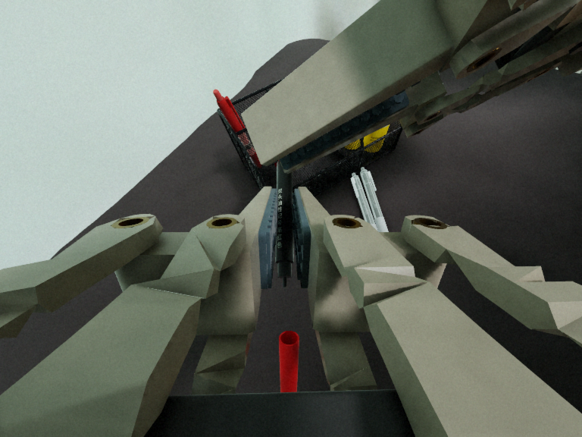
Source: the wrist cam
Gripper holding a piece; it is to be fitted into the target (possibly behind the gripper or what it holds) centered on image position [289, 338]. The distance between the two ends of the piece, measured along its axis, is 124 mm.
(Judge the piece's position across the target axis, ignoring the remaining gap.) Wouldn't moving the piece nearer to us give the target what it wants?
Yes
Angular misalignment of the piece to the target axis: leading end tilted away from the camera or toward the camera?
Toward
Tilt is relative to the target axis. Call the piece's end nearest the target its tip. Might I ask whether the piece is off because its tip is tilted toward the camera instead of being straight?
Yes
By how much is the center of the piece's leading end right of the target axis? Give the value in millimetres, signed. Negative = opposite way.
-2.2
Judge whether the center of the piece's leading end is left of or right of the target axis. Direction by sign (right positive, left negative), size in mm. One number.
-2.2
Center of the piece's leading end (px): [284, 287]
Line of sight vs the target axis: 51 degrees
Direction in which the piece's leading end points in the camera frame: [0.02, 0.89, -0.46]
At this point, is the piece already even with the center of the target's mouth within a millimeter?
No
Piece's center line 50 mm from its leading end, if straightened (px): [285, 177]
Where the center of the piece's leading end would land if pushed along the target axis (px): [284, 335]
